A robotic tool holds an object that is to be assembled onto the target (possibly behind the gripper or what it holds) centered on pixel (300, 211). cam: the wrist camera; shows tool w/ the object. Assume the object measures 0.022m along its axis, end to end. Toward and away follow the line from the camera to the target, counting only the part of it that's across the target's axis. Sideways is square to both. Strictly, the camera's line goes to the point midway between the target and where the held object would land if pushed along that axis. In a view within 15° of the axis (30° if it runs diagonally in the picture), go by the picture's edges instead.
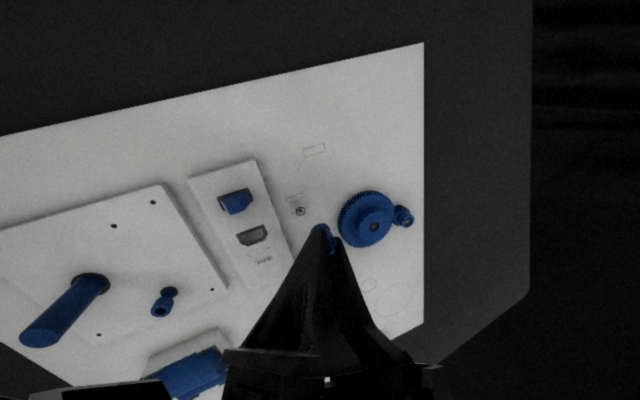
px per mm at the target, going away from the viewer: 1.1
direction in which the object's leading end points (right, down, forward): [-0.38, -0.50, 0.77]
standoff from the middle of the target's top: 29.2 mm
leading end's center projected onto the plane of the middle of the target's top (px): (309, 214)
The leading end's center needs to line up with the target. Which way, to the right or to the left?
left
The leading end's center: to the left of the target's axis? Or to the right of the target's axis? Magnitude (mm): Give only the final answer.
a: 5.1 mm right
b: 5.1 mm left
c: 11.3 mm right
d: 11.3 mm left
a
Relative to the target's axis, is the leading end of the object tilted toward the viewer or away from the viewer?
toward
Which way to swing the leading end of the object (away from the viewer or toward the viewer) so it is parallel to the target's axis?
away
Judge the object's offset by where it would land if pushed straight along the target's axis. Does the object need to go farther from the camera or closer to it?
Closer to the camera, by 6.0 mm.
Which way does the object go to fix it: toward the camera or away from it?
Toward the camera, 6.0 mm.
